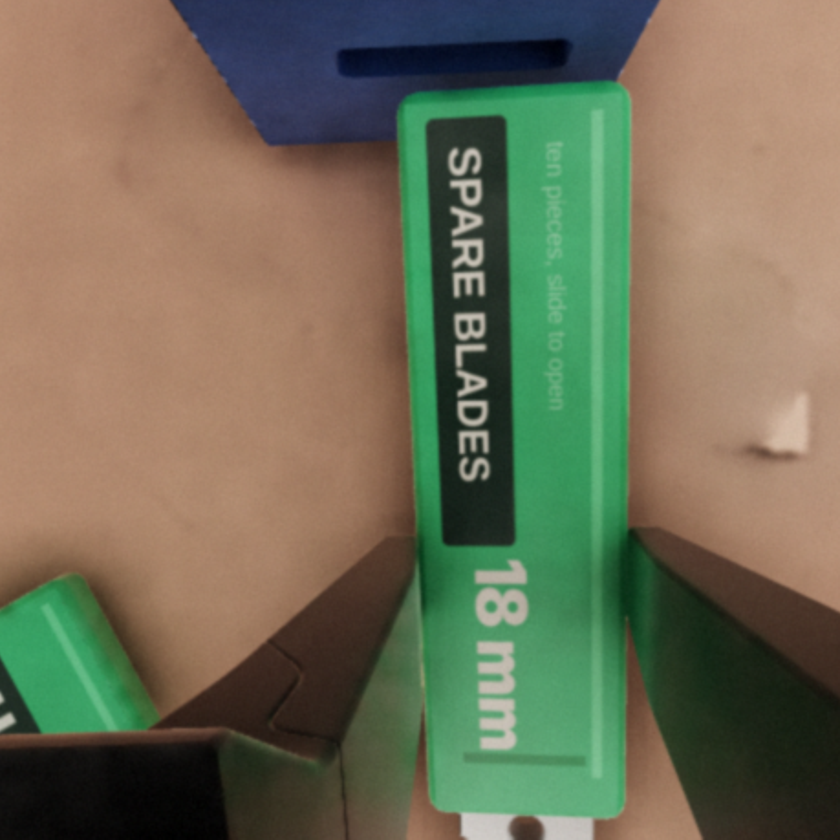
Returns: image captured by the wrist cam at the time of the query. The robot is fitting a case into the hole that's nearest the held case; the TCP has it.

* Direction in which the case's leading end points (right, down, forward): [-0.04, -0.97, -0.22]
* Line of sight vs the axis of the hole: 69 deg
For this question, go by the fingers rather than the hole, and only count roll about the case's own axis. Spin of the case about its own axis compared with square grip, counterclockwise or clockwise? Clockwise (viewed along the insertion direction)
Counterclockwise
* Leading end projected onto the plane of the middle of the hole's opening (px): (510, 54)
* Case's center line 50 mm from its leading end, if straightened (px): (527, 530)
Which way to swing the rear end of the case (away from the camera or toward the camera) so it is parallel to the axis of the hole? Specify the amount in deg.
Toward, 13 deg
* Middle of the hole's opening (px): (452, 59)
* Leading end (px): (511, 88)
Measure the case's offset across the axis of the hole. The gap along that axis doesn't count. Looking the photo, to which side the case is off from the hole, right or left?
Right
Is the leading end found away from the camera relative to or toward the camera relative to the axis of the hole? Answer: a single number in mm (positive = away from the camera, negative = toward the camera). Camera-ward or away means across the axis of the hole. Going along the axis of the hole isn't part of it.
-0.3
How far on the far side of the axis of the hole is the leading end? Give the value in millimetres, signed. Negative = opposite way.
-0.3
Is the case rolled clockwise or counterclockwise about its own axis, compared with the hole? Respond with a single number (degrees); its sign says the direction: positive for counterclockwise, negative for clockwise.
6
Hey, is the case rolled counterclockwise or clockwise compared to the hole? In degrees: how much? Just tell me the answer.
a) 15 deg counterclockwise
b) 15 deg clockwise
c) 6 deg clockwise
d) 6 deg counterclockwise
d
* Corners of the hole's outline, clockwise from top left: (330, 49), (576, 38), (565, 68), (339, 78)
